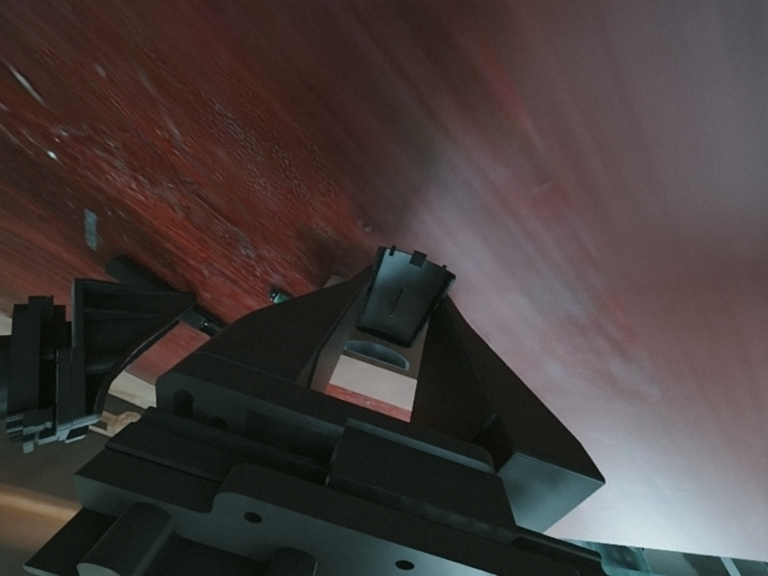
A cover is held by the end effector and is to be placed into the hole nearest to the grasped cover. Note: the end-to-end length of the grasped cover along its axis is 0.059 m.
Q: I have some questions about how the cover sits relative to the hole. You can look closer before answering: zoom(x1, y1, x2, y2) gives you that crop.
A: zoom(280, 230, 470, 420)
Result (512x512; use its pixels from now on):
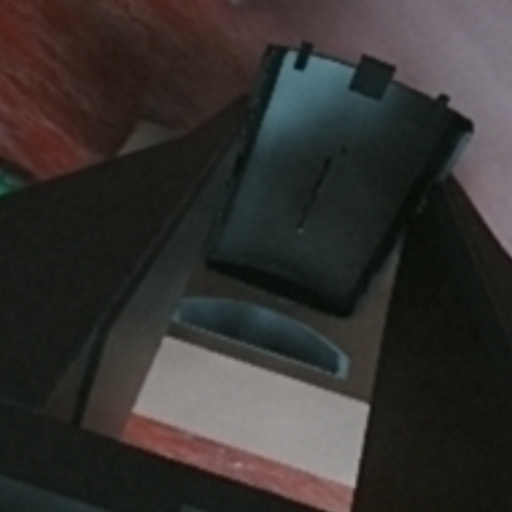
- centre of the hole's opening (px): (261, 328)
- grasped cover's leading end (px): (276, 286)
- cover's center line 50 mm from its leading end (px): (358, 110)
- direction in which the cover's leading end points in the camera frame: [-0.28, 0.73, 0.63]
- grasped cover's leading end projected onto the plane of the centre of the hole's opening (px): (263, 321)
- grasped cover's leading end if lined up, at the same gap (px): (274, 292)
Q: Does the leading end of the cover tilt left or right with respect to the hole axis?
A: left
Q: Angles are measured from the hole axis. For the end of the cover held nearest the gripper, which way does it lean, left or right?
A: right
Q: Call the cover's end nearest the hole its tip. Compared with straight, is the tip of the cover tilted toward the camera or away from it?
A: The tip is tilted 2° toward the camera.
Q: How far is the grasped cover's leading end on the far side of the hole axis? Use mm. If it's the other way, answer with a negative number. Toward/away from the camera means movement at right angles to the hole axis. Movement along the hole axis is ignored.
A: +2
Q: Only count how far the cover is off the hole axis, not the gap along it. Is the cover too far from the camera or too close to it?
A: Too far from the camera, by 2 mm.
